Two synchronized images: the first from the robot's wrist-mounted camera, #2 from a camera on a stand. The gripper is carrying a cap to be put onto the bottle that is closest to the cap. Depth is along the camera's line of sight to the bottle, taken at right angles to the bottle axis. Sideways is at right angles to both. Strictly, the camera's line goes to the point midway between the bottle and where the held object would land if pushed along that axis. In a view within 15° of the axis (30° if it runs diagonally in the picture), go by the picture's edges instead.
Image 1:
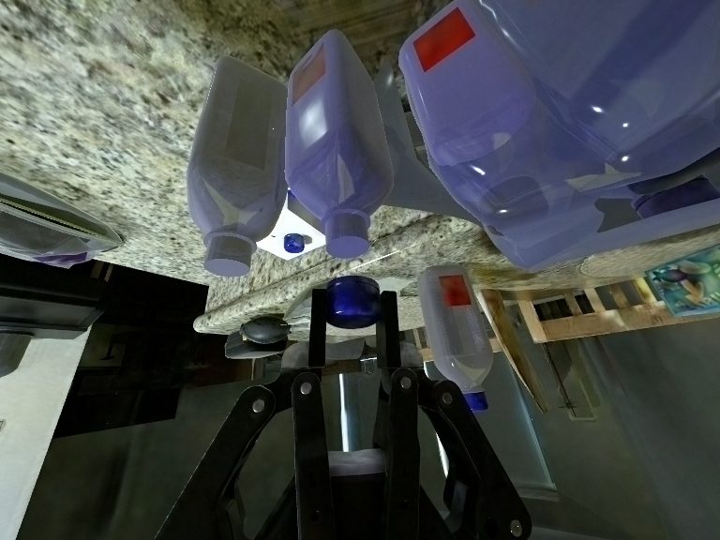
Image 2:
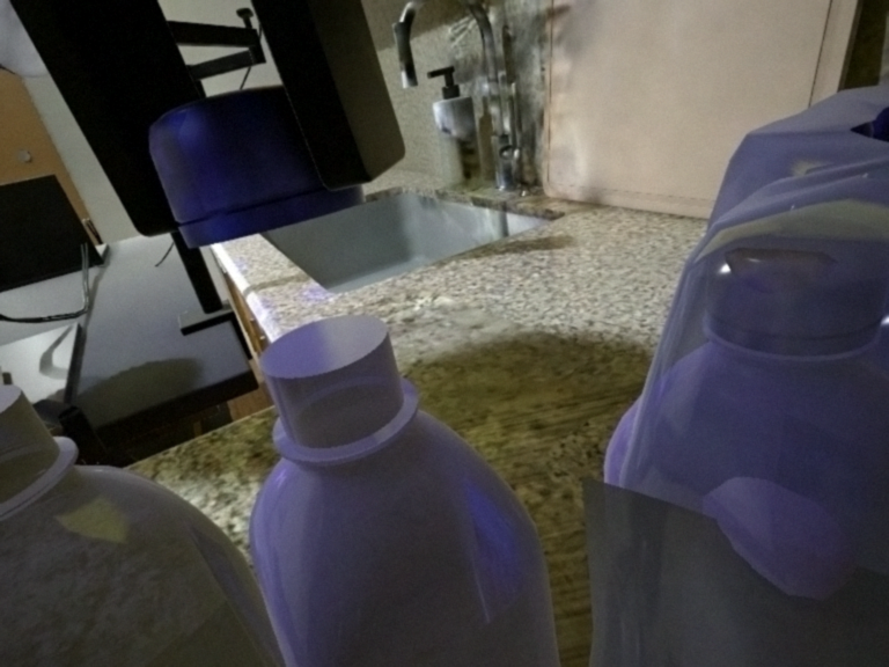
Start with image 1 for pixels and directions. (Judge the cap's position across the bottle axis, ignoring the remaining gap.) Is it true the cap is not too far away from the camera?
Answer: No
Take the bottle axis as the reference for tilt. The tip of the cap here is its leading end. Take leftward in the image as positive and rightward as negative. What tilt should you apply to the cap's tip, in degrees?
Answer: 4°
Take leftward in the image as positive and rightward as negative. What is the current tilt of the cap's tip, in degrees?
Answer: -4°
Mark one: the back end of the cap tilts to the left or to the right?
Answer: left
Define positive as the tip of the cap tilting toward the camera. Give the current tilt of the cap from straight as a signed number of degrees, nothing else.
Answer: -7
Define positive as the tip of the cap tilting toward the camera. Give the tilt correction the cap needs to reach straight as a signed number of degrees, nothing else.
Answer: 7
